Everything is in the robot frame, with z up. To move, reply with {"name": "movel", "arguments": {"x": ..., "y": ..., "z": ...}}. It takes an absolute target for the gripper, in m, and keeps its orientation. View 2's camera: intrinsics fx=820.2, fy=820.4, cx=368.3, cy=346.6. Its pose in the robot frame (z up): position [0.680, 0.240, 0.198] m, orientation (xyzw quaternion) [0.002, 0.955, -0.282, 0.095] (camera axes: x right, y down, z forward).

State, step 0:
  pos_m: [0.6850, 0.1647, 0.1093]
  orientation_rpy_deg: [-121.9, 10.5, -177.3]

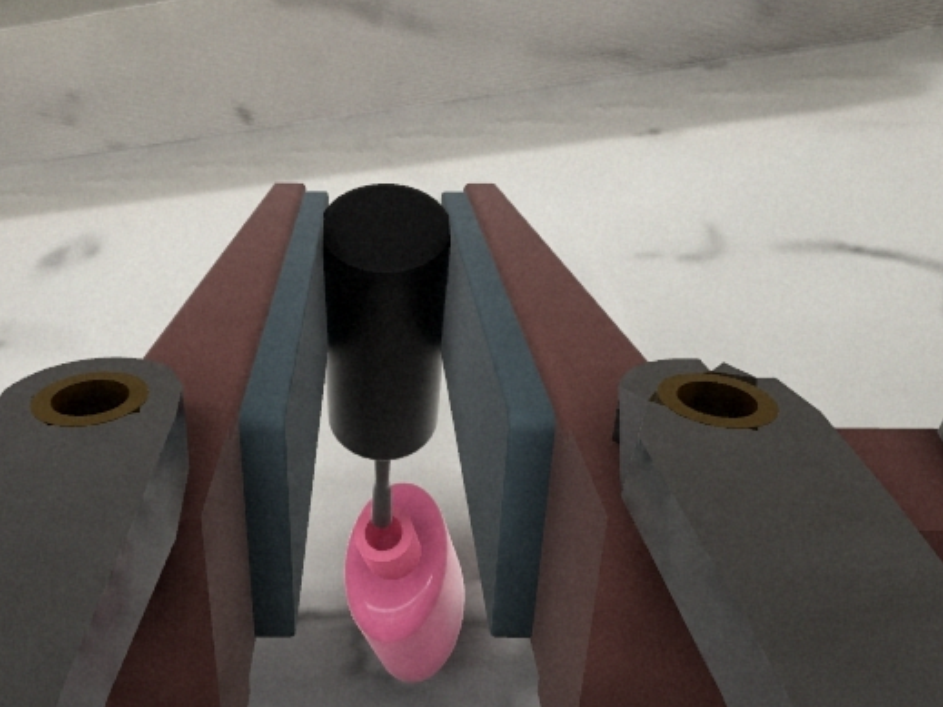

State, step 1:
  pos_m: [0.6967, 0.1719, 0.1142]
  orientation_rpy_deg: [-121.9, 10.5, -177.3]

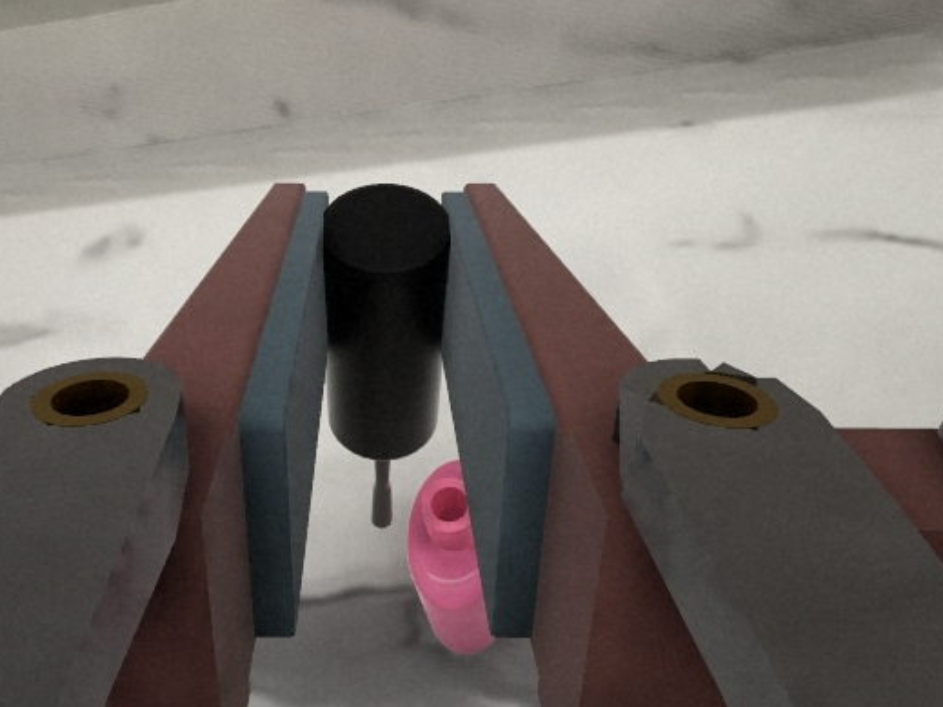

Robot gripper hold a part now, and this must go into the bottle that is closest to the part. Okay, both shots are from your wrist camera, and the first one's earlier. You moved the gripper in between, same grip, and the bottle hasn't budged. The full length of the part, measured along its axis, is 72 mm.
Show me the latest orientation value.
[-121.9, 10.5, -177.3]

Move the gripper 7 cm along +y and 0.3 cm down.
{"name": "movel", "arguments": {"x": 0.6967, "y": 0.2419, "z": 0.1112}}

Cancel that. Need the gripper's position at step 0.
[0.6850, 0.1647, 0.1093]
